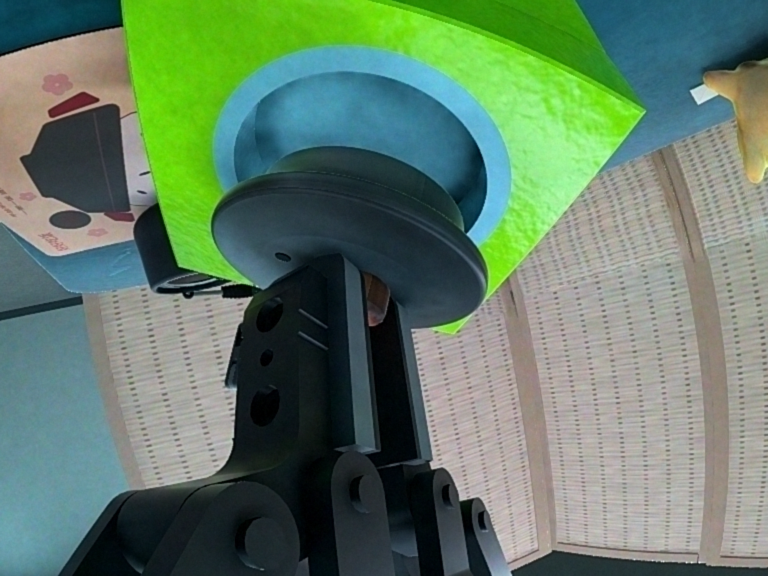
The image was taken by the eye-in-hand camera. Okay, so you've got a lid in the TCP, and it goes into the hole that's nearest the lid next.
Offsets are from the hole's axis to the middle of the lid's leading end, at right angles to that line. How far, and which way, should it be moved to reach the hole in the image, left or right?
2.7 mm left

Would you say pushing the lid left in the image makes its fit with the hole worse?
No

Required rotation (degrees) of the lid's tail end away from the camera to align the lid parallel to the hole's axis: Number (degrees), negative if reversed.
-10

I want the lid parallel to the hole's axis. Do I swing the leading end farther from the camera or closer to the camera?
farther

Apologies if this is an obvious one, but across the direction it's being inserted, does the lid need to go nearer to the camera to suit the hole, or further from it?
nearer

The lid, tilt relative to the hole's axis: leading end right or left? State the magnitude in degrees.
3 degrees right

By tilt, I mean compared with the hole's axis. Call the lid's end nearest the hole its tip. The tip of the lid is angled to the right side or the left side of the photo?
It is angled to the right side.

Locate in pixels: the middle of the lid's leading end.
x=359, y=218

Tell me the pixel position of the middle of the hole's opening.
x=355, y=188

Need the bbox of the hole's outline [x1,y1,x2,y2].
[233, 71, 486, 265]

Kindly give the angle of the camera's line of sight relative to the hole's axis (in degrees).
44

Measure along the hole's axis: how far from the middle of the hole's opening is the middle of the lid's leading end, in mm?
7.0 mm

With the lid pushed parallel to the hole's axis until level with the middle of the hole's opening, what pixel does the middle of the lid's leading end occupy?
x=364, y=197

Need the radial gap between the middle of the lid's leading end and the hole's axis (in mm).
3.6
